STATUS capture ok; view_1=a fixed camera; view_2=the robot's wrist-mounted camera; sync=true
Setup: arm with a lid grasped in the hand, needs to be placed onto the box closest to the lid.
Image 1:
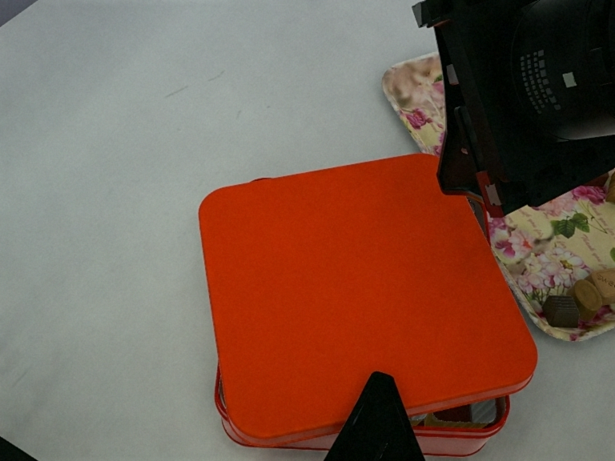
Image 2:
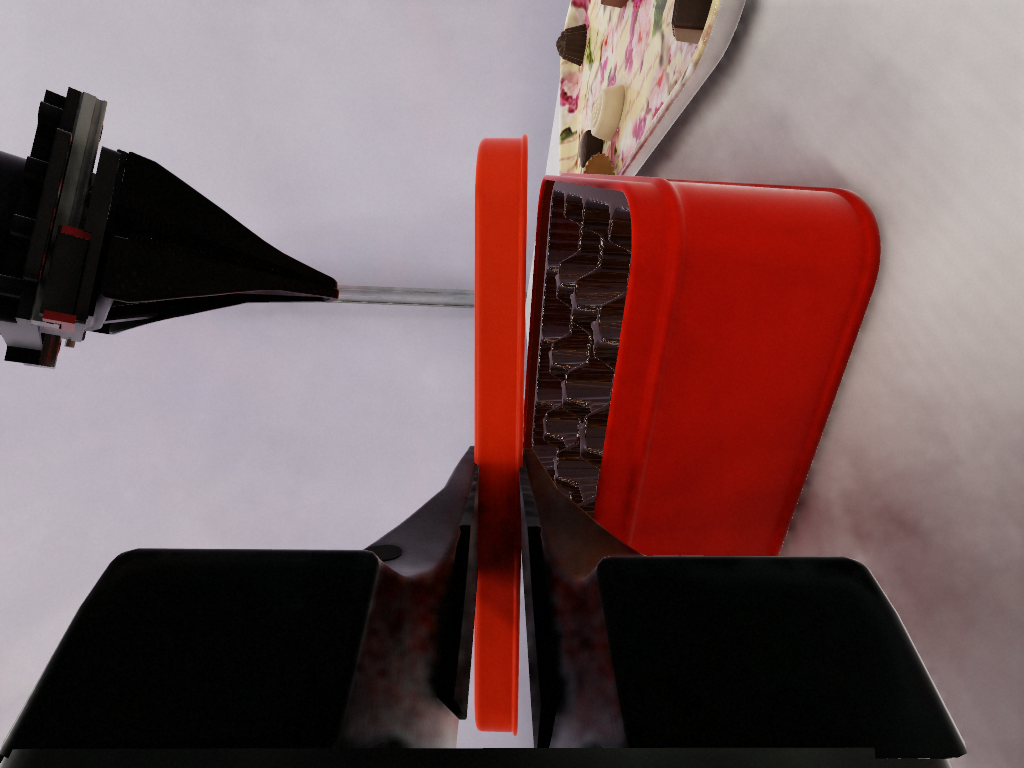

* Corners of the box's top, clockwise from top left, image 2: (540, 173), (646, 182), (564, 724), (520, 454)
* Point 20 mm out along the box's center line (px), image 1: (365, 277)
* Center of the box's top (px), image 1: (362, 290)
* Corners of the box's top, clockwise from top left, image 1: (239, 175), (484, 186), (515, 434), (210, 420)
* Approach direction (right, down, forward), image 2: [1.00, 0.02, 0.09]
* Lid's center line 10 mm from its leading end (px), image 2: (500, 406)
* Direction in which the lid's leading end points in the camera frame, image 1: [0.02, 0.60, 0.80]
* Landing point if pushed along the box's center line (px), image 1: (351, 292)
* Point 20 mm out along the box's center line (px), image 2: (506, 390)
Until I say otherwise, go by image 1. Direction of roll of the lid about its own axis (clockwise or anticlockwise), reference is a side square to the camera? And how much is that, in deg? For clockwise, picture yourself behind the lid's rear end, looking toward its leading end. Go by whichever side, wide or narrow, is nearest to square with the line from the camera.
Anticlockwise, 18°
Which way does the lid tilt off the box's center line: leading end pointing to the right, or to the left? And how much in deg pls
Right, 3°
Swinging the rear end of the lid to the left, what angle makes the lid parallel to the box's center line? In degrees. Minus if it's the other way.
-3
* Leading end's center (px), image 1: (353, 284)
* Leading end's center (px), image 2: (522, 406)
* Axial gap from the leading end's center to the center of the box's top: 12.4 mm
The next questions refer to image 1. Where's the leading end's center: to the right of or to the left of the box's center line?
Left
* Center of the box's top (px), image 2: (549, 391)
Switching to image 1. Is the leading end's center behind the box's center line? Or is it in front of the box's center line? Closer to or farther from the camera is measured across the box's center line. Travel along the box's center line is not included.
In front
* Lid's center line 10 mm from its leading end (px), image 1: (353, 276)
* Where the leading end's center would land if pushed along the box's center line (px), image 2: (548, 407)
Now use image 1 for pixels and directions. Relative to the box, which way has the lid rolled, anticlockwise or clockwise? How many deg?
Anticlockwise, 15°
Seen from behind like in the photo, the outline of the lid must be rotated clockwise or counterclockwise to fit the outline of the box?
clockwise
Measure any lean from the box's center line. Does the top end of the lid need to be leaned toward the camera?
Yes
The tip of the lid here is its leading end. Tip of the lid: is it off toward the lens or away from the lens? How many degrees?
Toward the lens, 5°
